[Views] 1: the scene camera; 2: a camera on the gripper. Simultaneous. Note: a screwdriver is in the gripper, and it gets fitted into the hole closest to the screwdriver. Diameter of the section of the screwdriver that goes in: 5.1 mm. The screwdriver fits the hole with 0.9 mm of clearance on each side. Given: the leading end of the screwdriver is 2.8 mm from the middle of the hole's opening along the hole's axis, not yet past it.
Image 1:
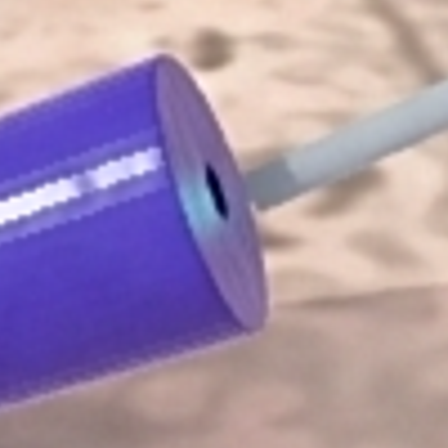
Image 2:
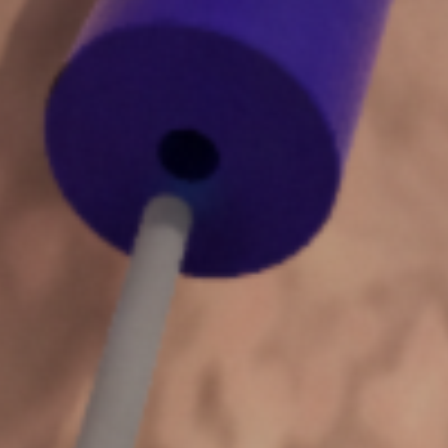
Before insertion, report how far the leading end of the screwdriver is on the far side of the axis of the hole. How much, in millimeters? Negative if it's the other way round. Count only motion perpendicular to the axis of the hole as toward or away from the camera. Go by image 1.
6

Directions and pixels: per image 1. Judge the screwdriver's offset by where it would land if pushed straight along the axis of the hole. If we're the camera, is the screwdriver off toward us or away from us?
away from us

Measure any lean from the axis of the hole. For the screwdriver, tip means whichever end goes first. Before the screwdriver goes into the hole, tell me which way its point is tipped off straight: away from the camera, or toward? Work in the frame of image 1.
Away

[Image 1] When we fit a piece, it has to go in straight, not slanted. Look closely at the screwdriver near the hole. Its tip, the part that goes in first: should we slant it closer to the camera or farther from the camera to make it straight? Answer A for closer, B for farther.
A

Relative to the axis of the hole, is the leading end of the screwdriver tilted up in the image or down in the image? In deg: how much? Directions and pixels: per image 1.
down, 5 deg
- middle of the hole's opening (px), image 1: (216, 191)
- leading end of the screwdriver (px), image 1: (253, 193)
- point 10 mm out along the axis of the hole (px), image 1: (299, 163)
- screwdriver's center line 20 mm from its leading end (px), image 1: (408, 123)
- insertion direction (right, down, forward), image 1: [-0.86, 0.29, 0.41]
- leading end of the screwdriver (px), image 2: (168, 215)
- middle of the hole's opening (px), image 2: (188, 155)
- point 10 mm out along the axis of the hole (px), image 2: (165, 211)
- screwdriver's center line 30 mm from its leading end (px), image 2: (120, 388)
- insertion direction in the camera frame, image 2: [0.23, -0.39, 0.89]
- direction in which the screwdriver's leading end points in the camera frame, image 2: [0.14, -0.31, 0.94]
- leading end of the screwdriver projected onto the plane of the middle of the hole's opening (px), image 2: (174, 199)
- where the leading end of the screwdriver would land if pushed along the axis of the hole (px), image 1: (231, 200)
